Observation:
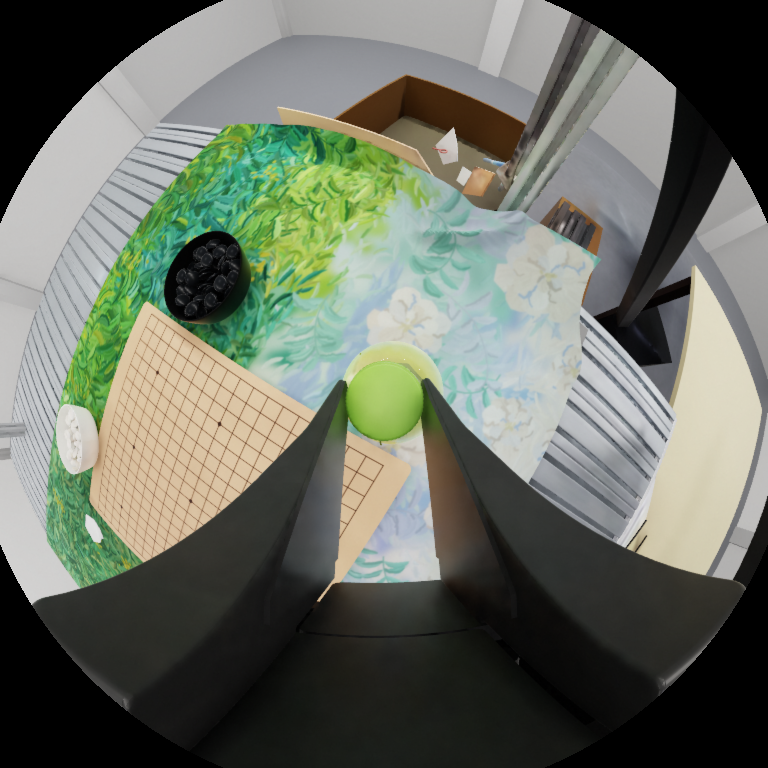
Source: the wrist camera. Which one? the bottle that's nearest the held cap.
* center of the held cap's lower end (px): [384, 399]
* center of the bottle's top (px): [395, 390]
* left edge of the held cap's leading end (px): [346, 398]
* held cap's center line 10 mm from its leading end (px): [384, 400]
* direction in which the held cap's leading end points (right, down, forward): [-0.01, -0.02, 1.00]

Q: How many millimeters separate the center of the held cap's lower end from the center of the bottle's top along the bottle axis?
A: Can't tell exactly when looking along the axis: probably 0 to 7 mm. A look from the side would help.
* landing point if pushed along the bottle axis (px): [384, 399]

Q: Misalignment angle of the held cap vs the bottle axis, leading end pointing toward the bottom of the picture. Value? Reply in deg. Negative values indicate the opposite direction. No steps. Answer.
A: -4.2

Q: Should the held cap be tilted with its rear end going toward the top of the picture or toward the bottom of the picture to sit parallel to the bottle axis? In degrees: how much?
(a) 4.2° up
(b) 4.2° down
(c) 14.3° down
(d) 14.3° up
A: a

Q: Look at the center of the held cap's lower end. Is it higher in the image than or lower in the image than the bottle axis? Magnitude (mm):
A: 4 mm lower
